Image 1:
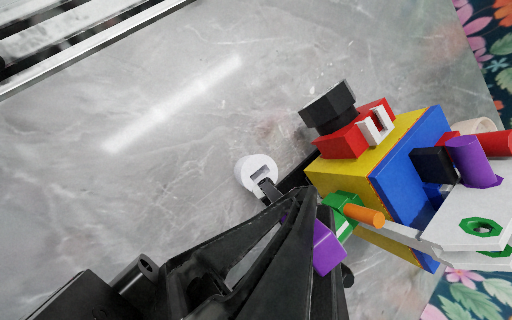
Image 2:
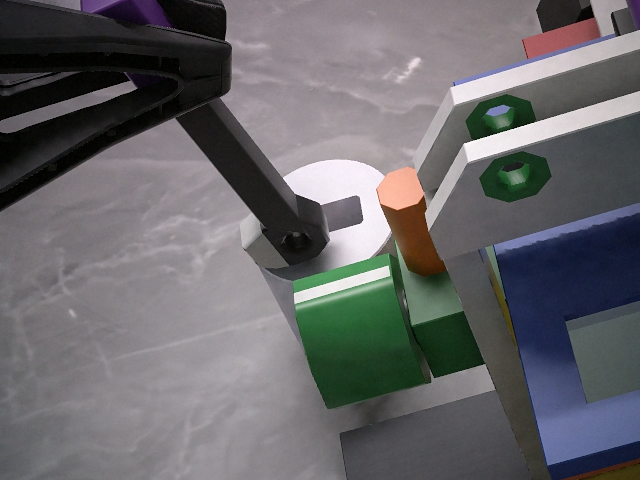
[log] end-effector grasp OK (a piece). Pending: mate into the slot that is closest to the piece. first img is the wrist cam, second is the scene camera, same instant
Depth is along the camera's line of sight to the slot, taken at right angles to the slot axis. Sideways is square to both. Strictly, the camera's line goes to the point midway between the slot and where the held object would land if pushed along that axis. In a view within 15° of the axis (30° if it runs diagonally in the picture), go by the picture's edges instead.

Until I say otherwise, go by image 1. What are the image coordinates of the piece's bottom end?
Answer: (261, 184)
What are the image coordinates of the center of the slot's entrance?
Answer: (260, 173)
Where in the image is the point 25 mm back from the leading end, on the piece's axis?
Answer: (267, 191)
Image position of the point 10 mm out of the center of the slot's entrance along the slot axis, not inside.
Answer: (263, 174)
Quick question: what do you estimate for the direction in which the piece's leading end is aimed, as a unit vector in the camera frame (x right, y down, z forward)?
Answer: [-0.16, -0.08, 0.98]
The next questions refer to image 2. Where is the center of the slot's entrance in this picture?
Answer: (321, 219)
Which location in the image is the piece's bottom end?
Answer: (301, 250)
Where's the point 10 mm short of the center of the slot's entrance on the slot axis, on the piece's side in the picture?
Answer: (311, 198)
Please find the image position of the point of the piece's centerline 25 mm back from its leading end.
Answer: (261, 200)
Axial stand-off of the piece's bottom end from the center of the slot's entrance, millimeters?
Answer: 1.8 mm
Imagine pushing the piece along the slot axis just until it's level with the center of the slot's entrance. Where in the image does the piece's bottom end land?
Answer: (303, 253)
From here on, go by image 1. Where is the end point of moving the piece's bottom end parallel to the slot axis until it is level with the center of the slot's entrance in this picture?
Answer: (261, 184)
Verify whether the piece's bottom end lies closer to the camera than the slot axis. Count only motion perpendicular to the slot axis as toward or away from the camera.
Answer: No
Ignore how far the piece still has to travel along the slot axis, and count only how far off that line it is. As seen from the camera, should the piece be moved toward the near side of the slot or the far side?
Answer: near
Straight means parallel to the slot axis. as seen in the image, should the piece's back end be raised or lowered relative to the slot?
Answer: it should be raised.
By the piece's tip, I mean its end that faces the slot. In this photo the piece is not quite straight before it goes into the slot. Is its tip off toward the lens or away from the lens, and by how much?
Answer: Away from the lens, 5°
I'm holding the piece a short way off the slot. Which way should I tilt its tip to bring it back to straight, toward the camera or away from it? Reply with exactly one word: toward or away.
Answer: toward
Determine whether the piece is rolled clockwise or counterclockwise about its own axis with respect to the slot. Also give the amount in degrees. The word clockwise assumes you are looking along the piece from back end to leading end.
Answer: 0°
